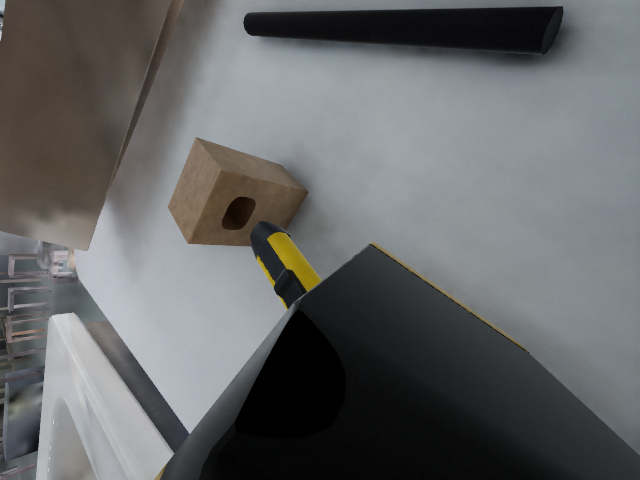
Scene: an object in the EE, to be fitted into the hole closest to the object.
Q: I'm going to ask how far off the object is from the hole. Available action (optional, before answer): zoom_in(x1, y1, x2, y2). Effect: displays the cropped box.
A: zoom_in(180, 160, 320, 300)
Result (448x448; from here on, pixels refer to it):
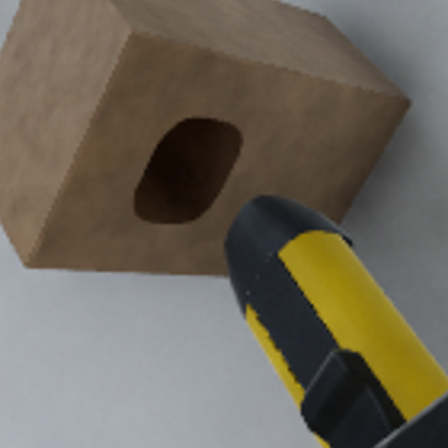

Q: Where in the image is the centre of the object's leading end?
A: (259, 224)

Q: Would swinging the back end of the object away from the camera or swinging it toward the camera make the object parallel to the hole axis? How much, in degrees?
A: away, 2.1 degrees

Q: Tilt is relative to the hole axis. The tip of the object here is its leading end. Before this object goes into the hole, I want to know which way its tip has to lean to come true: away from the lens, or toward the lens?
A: Toward the lens

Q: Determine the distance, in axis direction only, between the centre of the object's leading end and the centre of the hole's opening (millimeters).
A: 12 mm

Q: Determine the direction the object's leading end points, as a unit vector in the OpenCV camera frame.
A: [-0.53, -0.64, 0.56]

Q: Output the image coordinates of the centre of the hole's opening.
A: (188, 172)

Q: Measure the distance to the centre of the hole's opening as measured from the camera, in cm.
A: 12.3 cm

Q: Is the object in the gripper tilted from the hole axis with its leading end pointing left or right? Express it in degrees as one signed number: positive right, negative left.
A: 2.6

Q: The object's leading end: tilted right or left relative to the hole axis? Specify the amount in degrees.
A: right, 2.6 degrees

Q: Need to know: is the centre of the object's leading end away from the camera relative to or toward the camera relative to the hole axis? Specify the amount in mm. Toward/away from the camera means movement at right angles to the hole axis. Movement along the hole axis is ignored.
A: away, 1 mm

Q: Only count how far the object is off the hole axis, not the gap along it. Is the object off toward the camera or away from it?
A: away

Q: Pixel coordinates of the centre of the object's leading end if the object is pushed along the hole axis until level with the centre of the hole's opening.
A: (213, 164)

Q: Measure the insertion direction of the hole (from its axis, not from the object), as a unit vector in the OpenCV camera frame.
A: [-0.57, -0.63, 0.52]
